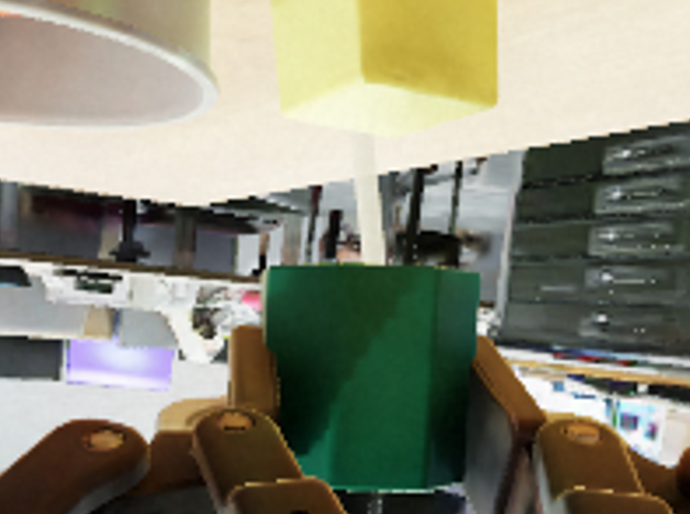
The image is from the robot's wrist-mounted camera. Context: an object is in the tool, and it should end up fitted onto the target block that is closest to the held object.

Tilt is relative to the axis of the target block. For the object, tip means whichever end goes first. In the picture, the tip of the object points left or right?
left
